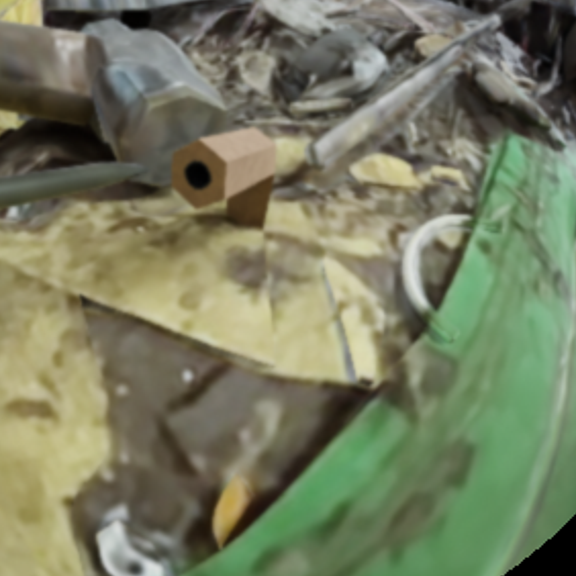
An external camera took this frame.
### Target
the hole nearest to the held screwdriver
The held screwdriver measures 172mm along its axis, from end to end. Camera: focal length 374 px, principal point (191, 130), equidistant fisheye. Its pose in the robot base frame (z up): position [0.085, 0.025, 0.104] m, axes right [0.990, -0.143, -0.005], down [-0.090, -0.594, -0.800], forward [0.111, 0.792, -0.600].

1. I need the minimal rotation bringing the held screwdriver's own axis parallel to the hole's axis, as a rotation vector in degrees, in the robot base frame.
[3, -6, -5]
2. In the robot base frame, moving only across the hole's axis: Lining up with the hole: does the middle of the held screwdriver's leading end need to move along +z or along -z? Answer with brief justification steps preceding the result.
Move down in the image ≈ 5.3 mm, along [0.19, -0.68, -0.71]
Move farther from the camera ≈ -10.0 mm, along [-0.74, 0.38, -0.56]
z: 5.3 × -0.71 + -10.0 × -0.56 = 1.8 mm
Answer: +z
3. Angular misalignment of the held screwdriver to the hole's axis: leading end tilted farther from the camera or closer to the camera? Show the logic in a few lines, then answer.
Leading end at (141, 167)
30 mm back along its center line: (40, 186)
If it were straight, that would be at (28, 195)
The difference has a component of 12.2 px closer to the camera
At about 2.92 px/mm, that's 12.2 / 2.92 = 4.2 mm
Its back end leans asin(4.2 / 30) = 8° that way, so its leading end points farther from the camera
Answer: farther
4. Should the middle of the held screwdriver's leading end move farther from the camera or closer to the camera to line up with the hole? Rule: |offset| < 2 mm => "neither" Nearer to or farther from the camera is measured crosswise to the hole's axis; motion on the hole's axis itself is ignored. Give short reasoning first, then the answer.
Leading end at (141, 167), hole at (197, 175)
Gap along the axis ≈ 6.1 mm
Pushed straight in, it lands at (158, 163)
Its miss has a component of 34.1 px farther from the camera
Scale that way ≈ 3.41 px/mm
Offset = 34.1 / 3.41 = 10.0 mm
Answer: closer
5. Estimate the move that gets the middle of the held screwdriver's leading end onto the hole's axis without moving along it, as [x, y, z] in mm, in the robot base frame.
[8.4, -7.3, 1.8]
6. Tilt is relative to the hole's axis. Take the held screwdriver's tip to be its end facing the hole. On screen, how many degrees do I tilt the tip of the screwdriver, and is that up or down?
2°, up
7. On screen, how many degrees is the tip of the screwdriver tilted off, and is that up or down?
2°, down
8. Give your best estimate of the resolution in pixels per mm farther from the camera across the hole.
3.7
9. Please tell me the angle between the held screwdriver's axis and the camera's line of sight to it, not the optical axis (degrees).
35
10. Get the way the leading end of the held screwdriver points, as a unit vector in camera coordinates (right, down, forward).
[0.45, -0.02, 0.89]
